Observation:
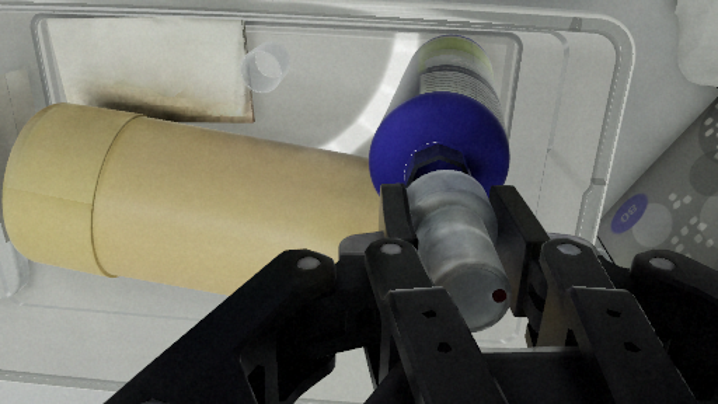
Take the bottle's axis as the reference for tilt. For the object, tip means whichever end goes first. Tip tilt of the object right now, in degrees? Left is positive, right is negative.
+7°

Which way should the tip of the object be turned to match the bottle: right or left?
Right

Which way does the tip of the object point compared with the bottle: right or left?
Left
